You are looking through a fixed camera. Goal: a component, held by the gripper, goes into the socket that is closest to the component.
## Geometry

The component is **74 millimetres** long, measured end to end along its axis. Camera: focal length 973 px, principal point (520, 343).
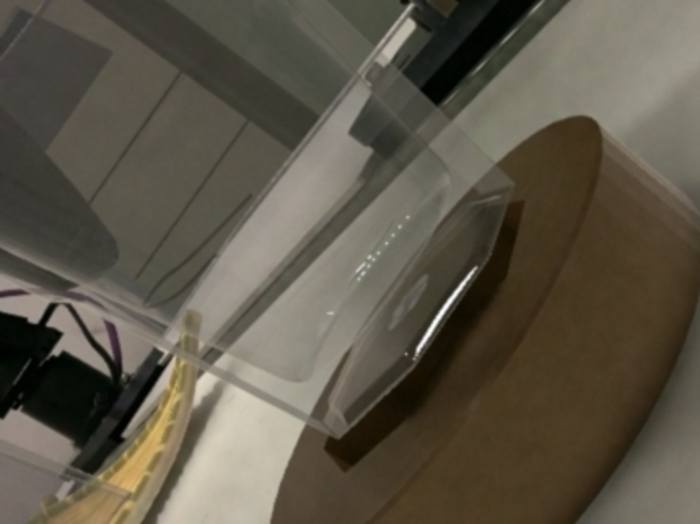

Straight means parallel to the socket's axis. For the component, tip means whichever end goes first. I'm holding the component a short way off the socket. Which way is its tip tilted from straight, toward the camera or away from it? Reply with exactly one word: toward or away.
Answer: toward

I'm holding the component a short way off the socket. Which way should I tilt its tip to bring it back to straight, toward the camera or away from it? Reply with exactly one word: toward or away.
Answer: away

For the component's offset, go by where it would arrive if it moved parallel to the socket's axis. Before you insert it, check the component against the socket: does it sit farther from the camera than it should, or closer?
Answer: Closer

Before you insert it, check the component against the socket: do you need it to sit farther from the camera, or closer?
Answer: Farther

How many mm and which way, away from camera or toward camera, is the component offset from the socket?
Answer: 2.4 mm toward the camera.

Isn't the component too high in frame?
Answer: Yes

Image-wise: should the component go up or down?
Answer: Down
